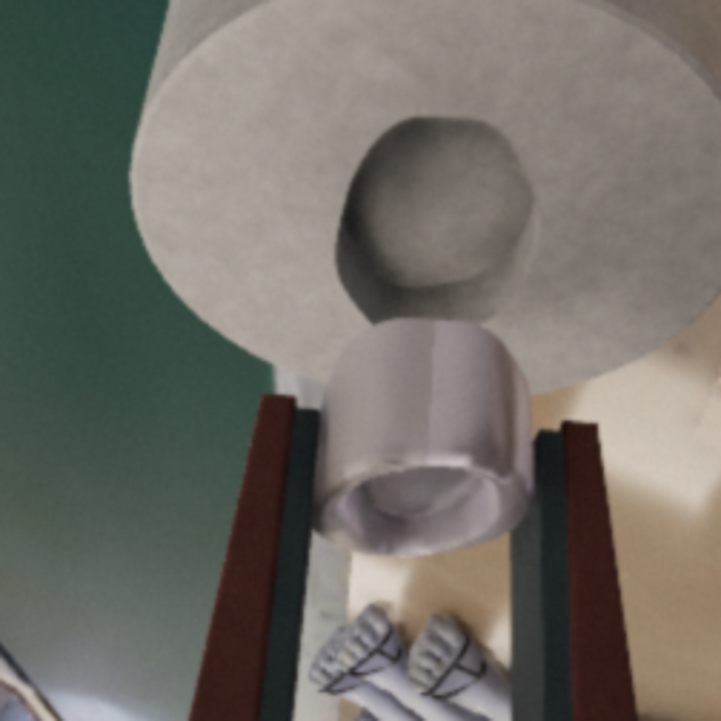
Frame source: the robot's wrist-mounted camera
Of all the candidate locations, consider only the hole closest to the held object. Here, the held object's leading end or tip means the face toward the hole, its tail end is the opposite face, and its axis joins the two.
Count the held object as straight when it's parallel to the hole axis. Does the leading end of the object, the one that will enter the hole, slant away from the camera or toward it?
toward
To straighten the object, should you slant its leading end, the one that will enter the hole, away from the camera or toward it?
away
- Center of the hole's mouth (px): [435, 245]
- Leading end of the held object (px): [423, 408]
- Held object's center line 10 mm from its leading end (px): [419, 477]
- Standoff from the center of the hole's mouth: 28.1 mm
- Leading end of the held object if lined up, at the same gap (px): [424, 408]
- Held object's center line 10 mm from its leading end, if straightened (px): [419, 473]
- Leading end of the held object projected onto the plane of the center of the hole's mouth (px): [434, 244]
